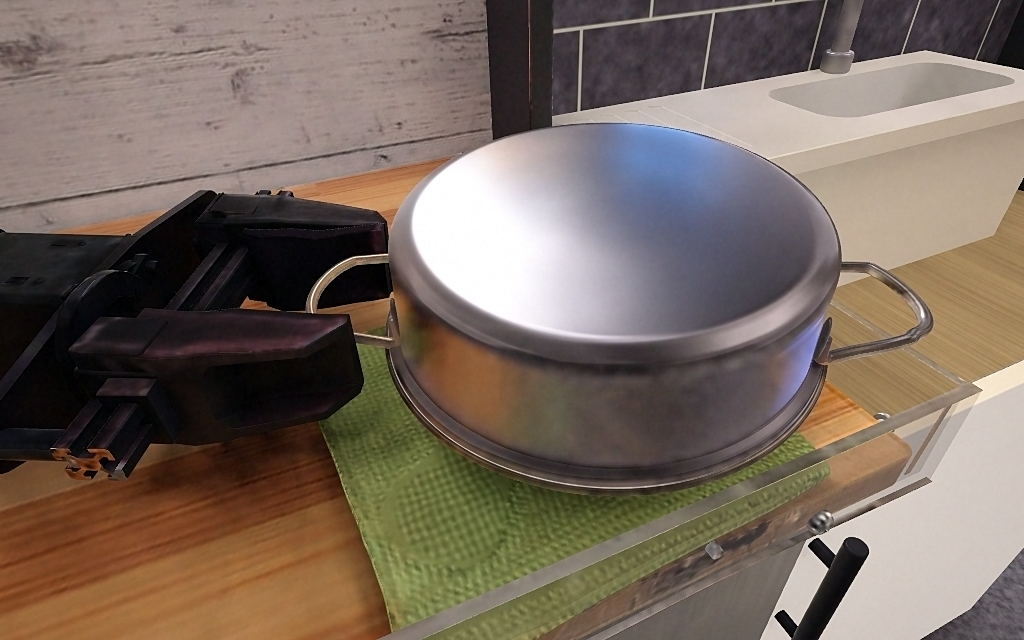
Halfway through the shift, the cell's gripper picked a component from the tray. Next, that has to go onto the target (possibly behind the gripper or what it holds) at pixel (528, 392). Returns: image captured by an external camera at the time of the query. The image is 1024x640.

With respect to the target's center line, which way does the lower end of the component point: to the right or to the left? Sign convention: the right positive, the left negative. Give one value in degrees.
1
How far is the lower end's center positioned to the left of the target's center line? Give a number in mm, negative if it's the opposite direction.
-16.6
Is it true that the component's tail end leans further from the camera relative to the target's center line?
no
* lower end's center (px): [595, 314]
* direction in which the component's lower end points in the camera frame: [0.05, 0.74, 0.67]
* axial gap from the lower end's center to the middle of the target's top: 26.2 mm
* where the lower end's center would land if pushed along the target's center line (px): [590, 394]
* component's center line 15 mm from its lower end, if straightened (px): [599, 259]
